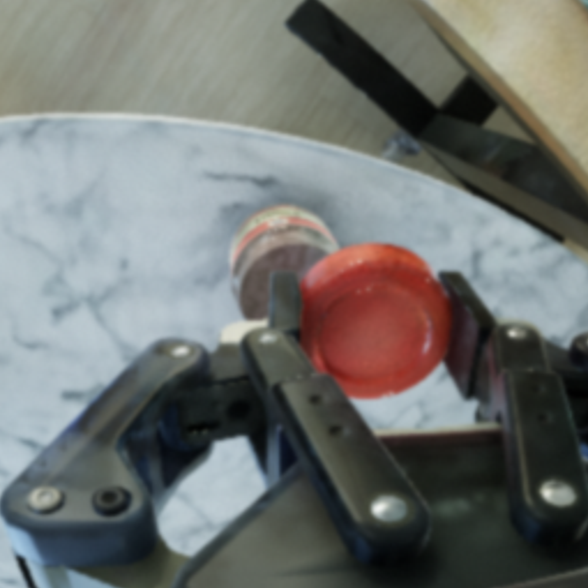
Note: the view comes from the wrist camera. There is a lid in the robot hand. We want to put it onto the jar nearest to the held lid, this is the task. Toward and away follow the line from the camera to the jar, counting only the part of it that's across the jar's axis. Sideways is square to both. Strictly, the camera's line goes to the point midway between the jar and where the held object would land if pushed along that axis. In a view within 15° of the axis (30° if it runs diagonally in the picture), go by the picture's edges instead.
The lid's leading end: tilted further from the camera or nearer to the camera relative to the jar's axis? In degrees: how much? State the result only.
3 deg nearer

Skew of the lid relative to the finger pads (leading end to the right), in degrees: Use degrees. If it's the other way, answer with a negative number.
1

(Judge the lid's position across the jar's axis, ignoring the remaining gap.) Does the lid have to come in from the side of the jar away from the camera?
No

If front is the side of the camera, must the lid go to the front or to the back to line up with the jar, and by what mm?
To the back, 6 mm.

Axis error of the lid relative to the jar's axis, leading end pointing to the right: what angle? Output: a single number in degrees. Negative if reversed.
8
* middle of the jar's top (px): [294, 296]
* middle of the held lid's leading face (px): [369, 313]
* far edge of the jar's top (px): [315, 341]
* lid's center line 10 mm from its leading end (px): [373, 332]
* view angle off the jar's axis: 24 deg
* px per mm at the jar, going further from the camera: 2.5
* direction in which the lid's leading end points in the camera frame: [0.00, -0.38, 0.92]
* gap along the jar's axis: 45 mm
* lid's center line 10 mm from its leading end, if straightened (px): [378, 328]
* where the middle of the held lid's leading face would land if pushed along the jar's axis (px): [338, 260]
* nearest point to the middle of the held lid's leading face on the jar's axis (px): [314, 357]
